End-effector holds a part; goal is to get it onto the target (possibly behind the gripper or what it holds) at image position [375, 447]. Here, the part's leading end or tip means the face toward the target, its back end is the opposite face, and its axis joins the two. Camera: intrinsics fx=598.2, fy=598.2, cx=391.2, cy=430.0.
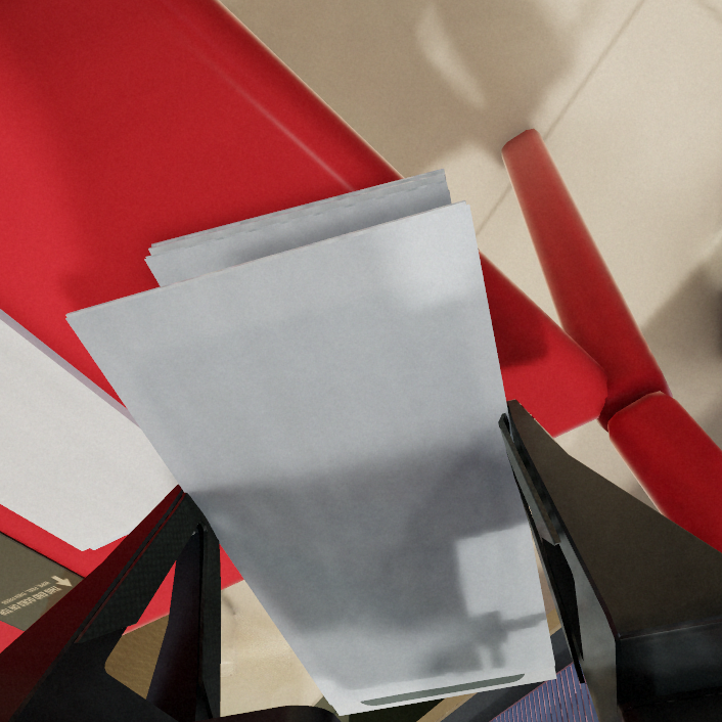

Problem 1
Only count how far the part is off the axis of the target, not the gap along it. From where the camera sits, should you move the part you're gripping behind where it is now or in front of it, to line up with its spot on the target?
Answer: Behind
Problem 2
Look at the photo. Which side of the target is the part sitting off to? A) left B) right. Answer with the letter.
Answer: B
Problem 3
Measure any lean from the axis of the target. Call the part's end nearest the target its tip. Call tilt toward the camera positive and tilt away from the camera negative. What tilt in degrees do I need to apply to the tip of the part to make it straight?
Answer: +6°
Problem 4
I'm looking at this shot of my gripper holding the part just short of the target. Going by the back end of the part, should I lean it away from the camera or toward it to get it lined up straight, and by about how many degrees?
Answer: Away from the camera, 6°
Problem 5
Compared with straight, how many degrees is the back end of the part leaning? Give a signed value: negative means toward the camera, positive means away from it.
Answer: -6°
